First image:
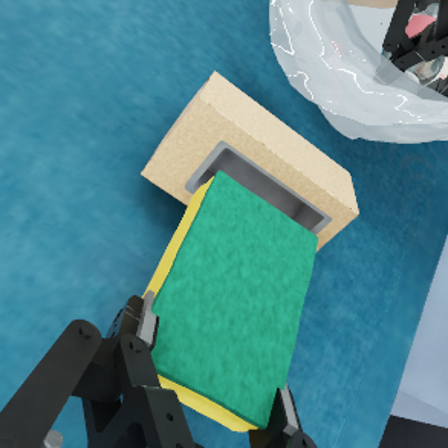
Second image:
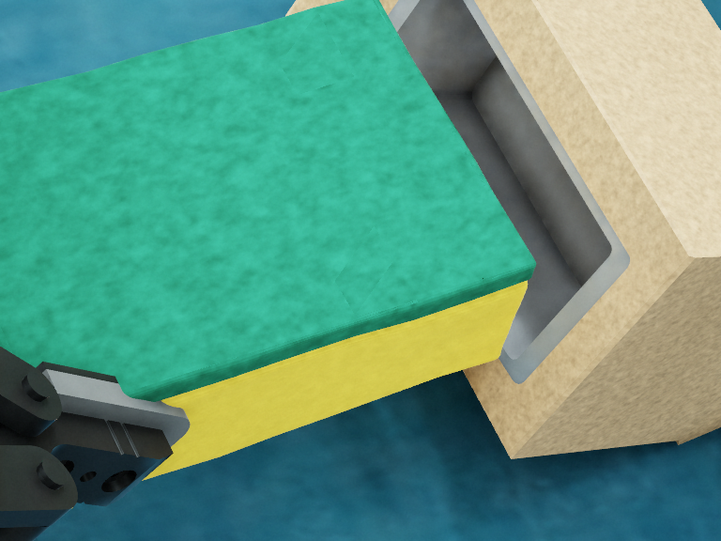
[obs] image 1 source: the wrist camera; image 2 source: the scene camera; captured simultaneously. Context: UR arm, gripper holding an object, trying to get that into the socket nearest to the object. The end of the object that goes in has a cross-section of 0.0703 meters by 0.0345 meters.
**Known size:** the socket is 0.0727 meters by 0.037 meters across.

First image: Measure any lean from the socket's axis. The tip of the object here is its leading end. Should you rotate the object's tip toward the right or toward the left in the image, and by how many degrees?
Toward the left, 10°

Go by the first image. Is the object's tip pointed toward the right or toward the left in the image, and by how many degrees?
Toward the right, 10°

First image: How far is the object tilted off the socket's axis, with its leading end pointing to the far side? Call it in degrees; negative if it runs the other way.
-20

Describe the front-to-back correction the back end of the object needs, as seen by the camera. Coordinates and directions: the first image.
Leaning toward the camera

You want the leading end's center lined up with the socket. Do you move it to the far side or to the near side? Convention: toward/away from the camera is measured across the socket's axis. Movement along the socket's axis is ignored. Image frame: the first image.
near side

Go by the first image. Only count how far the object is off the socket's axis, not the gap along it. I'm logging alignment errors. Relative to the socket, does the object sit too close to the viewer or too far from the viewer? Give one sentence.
It sits too far from the viewer.

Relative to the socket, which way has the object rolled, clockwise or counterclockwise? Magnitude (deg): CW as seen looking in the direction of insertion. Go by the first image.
0 deg

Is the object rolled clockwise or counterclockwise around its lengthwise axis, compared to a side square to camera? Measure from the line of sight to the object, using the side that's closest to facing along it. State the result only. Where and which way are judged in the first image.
clockwise
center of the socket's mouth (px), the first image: [257, 203]
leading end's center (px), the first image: [255, 213]
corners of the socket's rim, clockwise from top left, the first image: [226, 145], [325, 217], [284, 254], [189, 188]
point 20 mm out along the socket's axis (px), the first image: [254, 223]
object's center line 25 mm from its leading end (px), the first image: [241, 250]
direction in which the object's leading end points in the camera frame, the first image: [0.32, -0.67, 0.67]
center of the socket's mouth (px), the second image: [476, 166]
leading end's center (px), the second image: [441, 173]
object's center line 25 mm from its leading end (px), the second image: [327, 207]
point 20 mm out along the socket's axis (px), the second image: [399, 166]
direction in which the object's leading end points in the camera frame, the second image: [0.89, -0.28, 0.37]
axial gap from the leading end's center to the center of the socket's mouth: 8.5 mm
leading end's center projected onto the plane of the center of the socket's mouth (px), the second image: [473, 173]
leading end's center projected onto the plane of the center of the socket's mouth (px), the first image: [256, 205]

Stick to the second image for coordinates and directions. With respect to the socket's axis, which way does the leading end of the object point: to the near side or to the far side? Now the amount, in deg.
17 deg to the near side

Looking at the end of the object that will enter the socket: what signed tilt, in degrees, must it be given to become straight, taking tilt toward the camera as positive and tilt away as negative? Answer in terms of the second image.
-17°
